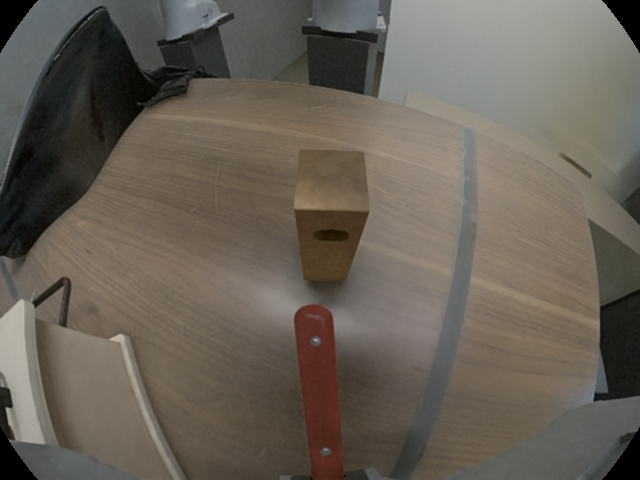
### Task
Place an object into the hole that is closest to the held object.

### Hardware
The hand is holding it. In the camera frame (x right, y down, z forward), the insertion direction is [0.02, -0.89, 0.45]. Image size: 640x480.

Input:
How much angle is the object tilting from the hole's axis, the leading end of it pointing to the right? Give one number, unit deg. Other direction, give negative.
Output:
-6

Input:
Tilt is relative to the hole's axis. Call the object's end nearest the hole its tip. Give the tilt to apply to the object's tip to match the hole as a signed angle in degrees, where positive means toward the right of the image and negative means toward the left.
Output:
+6°

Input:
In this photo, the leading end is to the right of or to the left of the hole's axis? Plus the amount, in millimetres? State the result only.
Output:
left, 8 mm

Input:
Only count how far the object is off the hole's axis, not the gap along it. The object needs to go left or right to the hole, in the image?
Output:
Right

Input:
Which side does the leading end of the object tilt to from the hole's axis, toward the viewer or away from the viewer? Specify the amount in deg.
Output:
toward, 1°

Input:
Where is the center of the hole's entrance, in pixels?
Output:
[331, 235]

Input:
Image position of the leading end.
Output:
[312, 304]

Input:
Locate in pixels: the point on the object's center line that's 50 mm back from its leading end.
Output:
[321, 416]

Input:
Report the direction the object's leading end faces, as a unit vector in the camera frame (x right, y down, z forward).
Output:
[-0.08, -0.90, 0.43]

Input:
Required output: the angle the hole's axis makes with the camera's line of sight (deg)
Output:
62°

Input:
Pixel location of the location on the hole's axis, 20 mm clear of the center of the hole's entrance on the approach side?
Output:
[331, 274]

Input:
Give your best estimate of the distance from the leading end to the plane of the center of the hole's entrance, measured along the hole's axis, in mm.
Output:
34 mm
